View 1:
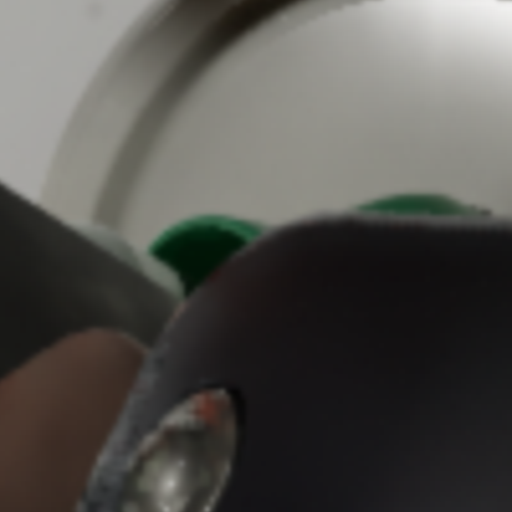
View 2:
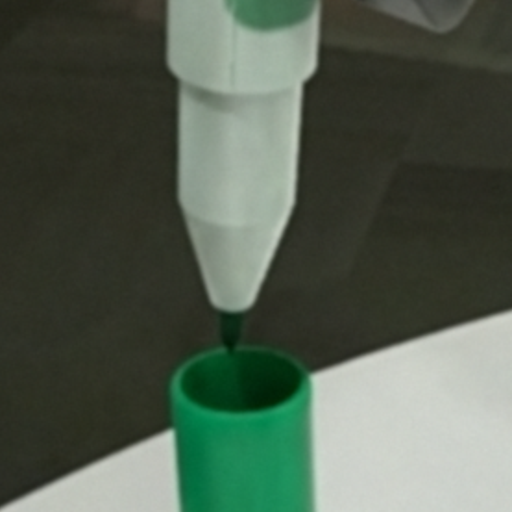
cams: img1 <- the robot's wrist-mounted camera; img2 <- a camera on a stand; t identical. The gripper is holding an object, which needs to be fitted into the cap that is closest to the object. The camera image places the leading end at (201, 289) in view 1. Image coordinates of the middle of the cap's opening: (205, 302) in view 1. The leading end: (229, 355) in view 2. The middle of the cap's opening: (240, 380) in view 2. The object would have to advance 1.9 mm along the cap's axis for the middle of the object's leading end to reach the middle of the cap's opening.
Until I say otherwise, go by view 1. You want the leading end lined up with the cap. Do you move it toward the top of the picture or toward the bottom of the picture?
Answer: Down
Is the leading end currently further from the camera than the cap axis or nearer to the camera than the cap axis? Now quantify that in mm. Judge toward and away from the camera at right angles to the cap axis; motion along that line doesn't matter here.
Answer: 0 mm
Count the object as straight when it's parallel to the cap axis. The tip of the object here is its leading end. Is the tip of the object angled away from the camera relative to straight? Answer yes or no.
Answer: no
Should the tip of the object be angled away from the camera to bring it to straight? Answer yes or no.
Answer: yes
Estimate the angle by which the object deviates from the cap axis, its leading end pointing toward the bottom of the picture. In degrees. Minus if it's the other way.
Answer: -4.6
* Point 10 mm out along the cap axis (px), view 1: (137, 295)
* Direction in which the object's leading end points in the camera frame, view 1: [0.50, 0.14, 0.85]
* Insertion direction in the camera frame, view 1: [0.42, 0.22, 0.88]
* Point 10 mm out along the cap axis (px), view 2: (234, 264)
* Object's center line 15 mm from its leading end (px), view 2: (236, 185)
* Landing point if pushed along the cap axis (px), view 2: (231, 377)
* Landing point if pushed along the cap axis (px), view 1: (213, 290)
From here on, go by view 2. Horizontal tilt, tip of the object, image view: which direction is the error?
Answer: Left
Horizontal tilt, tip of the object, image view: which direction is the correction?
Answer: Right
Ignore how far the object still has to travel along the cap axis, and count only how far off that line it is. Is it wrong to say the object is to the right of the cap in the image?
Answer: Yes
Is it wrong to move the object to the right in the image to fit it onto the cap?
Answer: No
